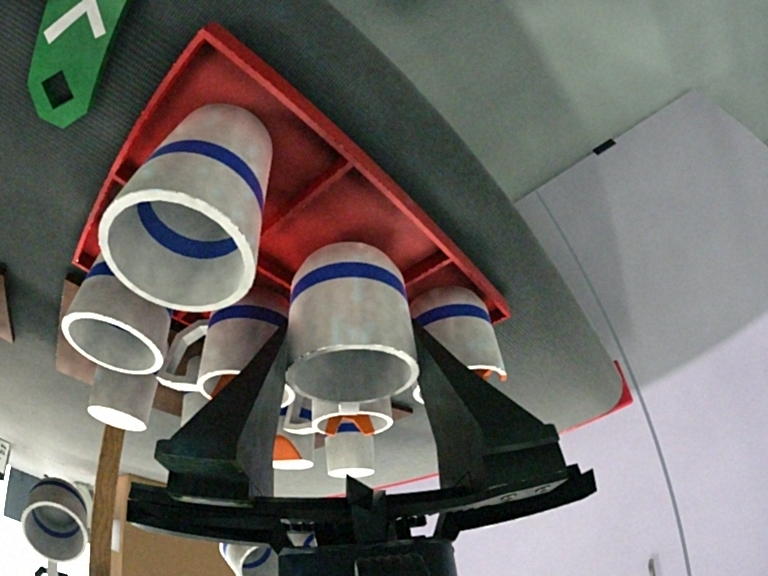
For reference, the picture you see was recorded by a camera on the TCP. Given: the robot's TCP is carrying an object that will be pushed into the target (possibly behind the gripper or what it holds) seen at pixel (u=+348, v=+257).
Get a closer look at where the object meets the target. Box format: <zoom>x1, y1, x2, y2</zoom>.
<zoom>120, 90, 530, 500</zoom>
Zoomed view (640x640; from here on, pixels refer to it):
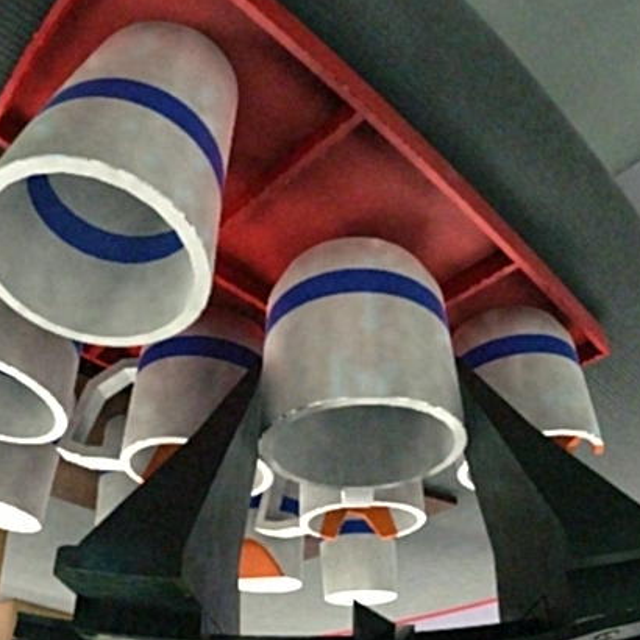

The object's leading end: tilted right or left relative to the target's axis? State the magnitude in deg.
0 degrees

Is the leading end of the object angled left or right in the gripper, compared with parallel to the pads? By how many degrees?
0 degrees

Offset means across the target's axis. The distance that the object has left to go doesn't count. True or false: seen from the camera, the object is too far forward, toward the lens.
False
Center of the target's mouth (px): (357, 261)
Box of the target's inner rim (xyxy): [194, 118, 516, 356]
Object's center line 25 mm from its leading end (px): (357, 352)
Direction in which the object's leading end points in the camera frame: [-0.10, -0.76, 0.64]
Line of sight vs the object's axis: 48 degrees
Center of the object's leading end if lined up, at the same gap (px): (357, 272)
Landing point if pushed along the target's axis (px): (354, 280)
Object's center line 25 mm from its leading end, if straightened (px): (357, 353)
